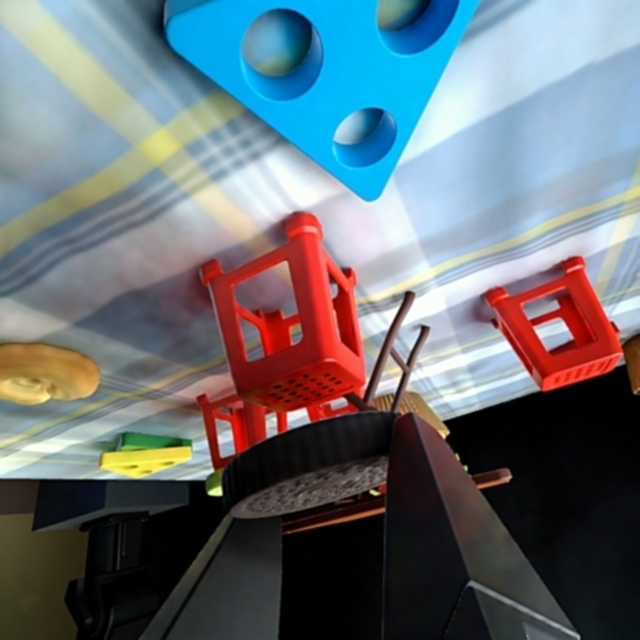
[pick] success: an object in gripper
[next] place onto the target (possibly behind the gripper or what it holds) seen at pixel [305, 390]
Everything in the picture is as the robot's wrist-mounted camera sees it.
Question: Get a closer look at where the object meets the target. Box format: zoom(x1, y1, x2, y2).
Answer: zoom(150, 250, 460, 560)
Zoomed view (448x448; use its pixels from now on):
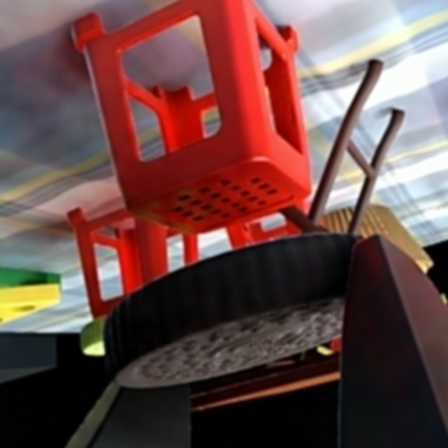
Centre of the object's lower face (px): (246,290)
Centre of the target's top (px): (225,203)
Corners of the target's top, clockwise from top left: (114,211), (264,154), (319,196), (196,239)
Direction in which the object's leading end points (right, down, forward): [-0.25, -0.80, 0.54]
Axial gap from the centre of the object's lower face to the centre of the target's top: 1.70 cm
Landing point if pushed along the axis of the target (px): (227,191)
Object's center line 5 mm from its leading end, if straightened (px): (252,322)

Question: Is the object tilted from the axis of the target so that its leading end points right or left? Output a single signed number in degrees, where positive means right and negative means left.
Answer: -3

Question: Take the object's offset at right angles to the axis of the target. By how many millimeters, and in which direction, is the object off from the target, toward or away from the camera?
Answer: 6.0 mm toward the camera

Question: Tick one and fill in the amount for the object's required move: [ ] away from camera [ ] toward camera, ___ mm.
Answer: Away from camera, 6.0 mm

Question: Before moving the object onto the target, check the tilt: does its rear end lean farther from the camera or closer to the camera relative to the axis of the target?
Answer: Closer

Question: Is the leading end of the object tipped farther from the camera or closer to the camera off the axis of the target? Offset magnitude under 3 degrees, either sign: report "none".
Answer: Farther
